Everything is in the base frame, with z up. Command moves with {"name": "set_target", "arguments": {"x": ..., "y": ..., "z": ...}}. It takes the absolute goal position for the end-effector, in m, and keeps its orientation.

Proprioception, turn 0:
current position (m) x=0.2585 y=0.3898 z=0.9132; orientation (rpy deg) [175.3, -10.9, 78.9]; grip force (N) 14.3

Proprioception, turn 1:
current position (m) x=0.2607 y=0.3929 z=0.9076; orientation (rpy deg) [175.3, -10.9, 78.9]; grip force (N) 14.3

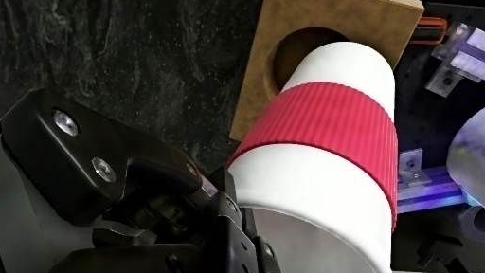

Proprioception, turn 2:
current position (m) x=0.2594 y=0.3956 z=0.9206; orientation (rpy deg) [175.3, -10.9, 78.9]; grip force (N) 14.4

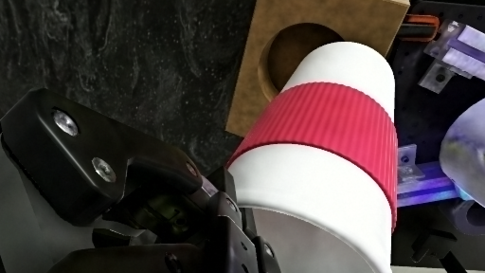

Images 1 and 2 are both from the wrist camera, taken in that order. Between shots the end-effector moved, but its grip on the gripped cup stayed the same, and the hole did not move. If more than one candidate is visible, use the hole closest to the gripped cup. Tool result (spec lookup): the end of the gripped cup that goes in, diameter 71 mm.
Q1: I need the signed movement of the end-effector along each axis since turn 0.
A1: x=0.0009 y=0.0058 z=0.0074
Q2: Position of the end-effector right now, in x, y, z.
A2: x=0.2594 y=0.3956 z=0.9206
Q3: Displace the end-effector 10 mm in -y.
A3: {"name": "set_target", "arguments": {"x": 0.2594, "y": 0.3856, "z": 0.9206}}
